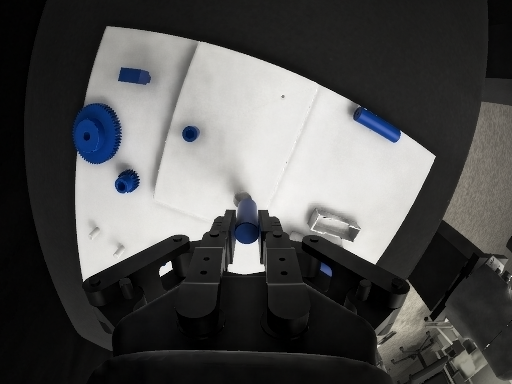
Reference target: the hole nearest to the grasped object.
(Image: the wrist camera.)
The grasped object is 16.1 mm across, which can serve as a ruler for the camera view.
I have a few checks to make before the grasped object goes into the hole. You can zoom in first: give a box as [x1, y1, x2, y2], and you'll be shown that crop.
[200, 170, 300, 270]
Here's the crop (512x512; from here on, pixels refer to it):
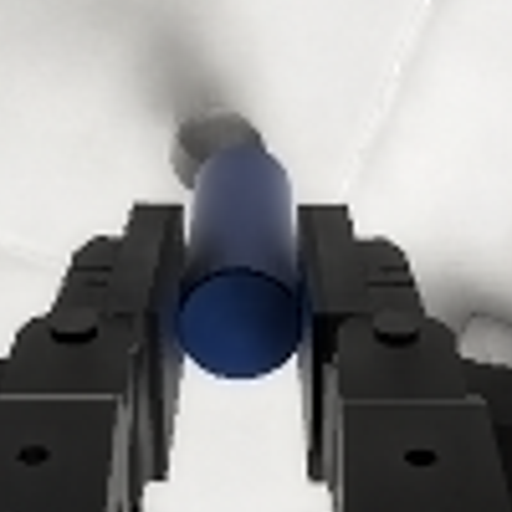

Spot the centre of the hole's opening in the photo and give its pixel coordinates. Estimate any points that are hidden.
[217, 155]

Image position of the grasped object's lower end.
[243, 190]

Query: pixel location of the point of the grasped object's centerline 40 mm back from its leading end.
[240, 296]

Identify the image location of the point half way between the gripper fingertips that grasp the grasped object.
[239, 289]

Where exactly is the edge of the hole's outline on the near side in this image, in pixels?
[220, 110]

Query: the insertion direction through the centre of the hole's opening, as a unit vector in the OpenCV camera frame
[-0.01, -0.36, 0.93]

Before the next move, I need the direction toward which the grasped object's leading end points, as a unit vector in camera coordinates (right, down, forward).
[-0.03, -0.29, 0.96]

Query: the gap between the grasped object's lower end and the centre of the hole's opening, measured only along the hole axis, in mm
12.6 mm

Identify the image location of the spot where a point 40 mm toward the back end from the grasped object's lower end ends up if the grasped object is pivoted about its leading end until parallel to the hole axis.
[237, 316]

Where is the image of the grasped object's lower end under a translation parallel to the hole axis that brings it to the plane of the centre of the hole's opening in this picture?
[244, 159]

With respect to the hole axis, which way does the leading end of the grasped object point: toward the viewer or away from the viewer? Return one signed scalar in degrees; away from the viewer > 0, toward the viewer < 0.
5

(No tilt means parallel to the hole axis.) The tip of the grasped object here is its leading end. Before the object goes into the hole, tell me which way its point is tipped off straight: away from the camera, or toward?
Away

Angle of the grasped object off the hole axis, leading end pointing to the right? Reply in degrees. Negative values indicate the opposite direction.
0

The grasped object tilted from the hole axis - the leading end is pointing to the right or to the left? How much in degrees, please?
0°
